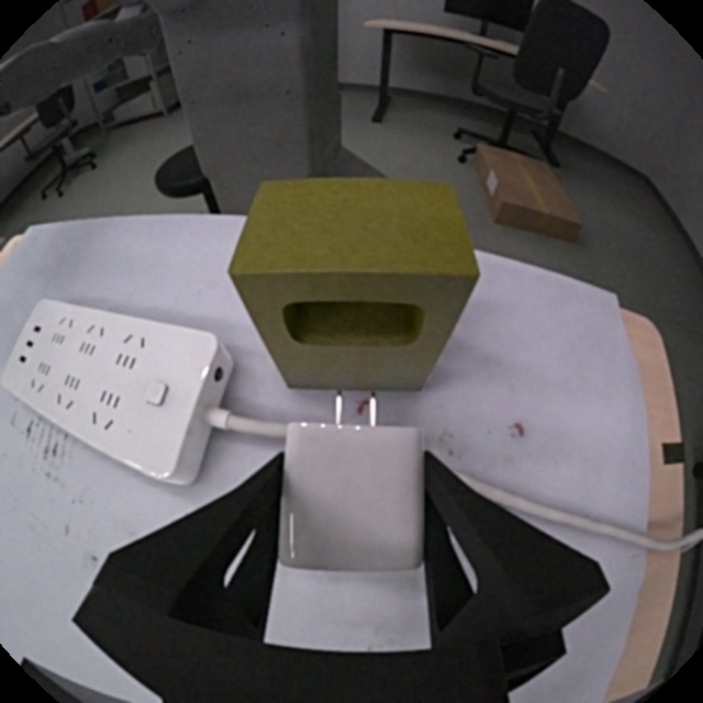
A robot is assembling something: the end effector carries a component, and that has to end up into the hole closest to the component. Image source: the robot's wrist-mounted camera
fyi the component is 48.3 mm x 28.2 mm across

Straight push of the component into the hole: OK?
Not yet. Roll the component 4.3 degrees anticlockwise, as seen from its rear end. Shift the component 1.7 mm to the left and 14.2 mm toward the viewer. Then guide it straight in.
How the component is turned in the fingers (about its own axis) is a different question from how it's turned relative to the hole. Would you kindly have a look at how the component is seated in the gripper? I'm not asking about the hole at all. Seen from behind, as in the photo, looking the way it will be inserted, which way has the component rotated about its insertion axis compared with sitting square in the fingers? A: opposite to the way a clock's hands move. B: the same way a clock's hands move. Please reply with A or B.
B
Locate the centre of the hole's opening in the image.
(353, 326)
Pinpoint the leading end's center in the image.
(356, 392)
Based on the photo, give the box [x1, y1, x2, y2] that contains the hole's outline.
[282, 300, 424, 346]
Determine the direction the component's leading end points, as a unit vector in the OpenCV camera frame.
[0.03, -0.90, 0.44]
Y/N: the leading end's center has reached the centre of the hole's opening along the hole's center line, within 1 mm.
no
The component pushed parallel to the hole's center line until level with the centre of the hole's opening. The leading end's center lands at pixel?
(357, 344)
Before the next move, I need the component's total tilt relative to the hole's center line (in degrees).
0.8 degrees
